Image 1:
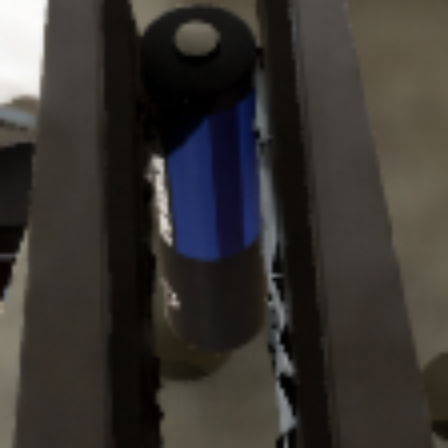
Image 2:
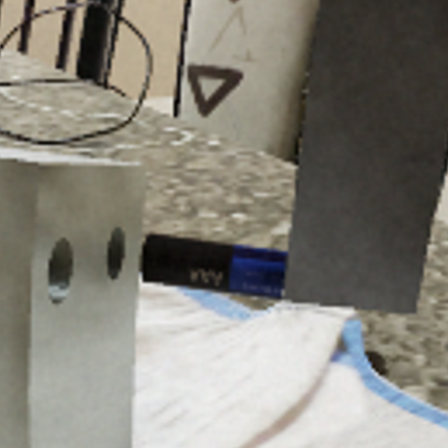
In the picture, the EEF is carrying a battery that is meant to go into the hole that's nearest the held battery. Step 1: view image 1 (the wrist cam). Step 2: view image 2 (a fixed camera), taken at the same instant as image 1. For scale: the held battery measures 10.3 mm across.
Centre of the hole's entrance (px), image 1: [181, 332]
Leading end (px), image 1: [217, 313]
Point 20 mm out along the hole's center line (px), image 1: [191, 237]
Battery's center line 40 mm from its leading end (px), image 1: [198, 69]
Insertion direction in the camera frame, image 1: [-0.08, 0.53, 0.84]
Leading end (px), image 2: [143, 256]
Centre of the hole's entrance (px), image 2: [116, 253]
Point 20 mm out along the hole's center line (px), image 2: [209, 265]
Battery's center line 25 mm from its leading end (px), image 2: [266, 273]
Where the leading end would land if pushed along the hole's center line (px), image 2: [110, 252]
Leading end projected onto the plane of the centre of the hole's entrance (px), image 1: [213, 344]
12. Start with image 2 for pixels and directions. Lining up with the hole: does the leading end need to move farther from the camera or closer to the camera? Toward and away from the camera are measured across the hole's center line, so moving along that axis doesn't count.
Farther
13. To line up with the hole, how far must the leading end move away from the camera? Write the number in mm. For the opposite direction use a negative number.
+3.6
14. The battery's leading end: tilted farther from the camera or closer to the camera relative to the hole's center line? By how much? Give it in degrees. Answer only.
Closer, 7 deg
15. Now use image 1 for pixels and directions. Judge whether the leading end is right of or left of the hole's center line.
Right
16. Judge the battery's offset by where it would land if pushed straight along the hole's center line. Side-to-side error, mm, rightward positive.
3.5 mm
